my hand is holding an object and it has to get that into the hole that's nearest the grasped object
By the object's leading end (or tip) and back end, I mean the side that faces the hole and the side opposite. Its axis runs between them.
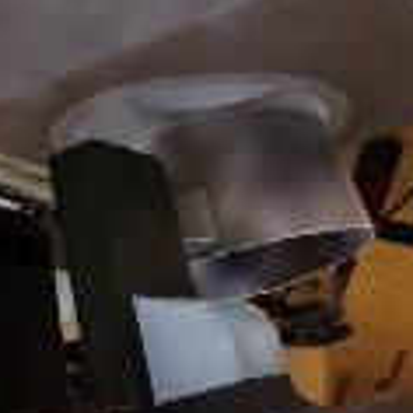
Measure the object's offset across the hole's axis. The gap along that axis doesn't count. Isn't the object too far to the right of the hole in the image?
Yes
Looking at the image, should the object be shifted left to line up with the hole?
Yes
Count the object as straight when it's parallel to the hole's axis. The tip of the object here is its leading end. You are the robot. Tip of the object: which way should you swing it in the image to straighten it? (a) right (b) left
a
